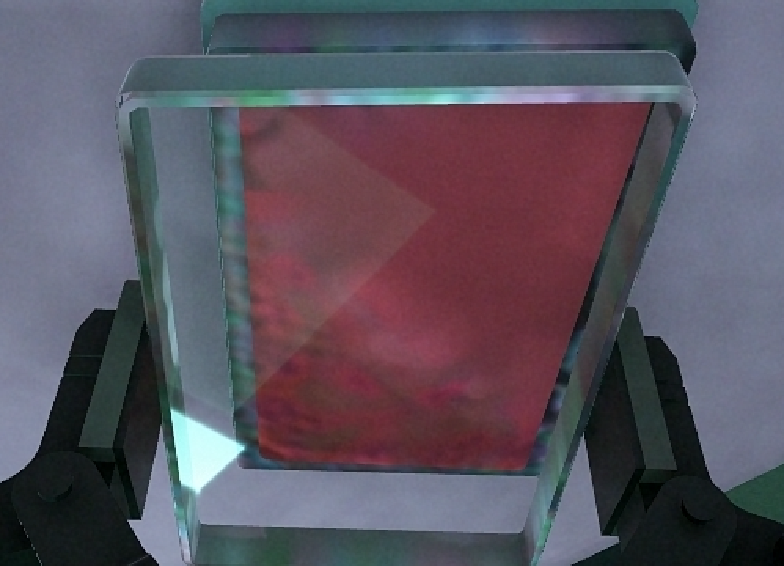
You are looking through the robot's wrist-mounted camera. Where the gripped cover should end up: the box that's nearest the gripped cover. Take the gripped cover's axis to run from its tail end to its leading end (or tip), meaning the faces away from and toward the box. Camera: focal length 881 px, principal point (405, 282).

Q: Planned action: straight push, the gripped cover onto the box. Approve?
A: No. Tilt the gripped cover's tail end 4.0 degrees farther from the camera, pivoting on its leading end. Move the gripped cover 7 mm right and 1 mm farther from the camera. Then slide it straight on.
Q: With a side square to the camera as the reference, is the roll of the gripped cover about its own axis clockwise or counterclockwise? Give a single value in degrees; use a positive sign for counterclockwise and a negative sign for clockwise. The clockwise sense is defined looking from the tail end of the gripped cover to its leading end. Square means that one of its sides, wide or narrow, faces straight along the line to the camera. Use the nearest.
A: -3.1
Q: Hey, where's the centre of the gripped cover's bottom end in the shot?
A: (377, 349)
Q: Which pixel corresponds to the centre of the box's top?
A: (414, 310)
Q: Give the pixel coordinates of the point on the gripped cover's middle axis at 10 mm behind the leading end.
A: (377, 389)
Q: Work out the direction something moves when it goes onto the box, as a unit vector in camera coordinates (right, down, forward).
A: [-0.02, -0.73, 0.69]
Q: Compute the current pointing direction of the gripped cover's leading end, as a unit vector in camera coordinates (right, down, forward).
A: [-0.02, -0.68, 0.74]
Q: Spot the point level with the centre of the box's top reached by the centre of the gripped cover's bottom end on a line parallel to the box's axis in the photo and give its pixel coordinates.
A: (377, 306)
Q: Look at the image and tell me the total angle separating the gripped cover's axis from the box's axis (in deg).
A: 4.0 degrees
